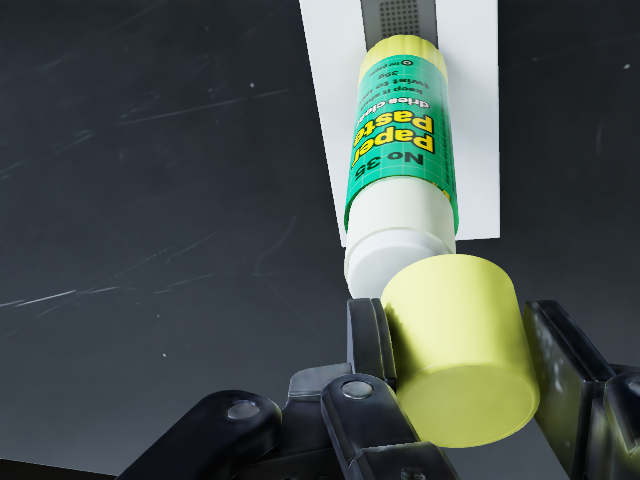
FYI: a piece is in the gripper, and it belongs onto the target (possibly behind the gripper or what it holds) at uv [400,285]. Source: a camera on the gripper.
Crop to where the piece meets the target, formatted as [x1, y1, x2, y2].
[290, 140, 630, 480]
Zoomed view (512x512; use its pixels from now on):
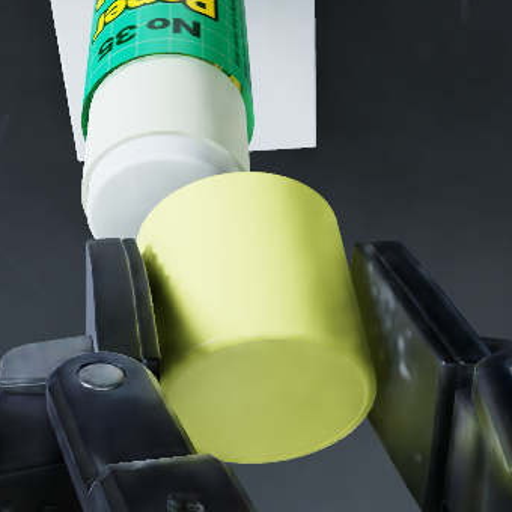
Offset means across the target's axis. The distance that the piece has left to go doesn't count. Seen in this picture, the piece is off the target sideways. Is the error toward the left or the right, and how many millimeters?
Toward the right, 10.7 mm
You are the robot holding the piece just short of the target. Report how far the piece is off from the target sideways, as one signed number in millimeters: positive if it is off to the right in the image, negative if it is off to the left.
+10.7 mm
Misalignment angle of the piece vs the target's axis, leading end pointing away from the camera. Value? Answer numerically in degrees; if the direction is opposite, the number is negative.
-5
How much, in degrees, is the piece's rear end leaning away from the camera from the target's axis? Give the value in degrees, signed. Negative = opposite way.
5
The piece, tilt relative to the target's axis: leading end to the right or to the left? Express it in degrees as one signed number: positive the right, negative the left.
-5
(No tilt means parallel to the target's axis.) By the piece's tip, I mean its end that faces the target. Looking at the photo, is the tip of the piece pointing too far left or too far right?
It's pointing too far left.
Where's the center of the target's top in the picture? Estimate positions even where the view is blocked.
(165, 218)
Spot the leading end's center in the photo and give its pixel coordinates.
(236, 243)
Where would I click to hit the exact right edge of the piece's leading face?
(337, 236)
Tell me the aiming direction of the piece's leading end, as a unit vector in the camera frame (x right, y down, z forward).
[0.00, -0.67, 0.74]
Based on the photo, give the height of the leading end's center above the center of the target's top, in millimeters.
5.6 mm
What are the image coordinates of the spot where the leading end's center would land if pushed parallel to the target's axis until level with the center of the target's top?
(235, 219)
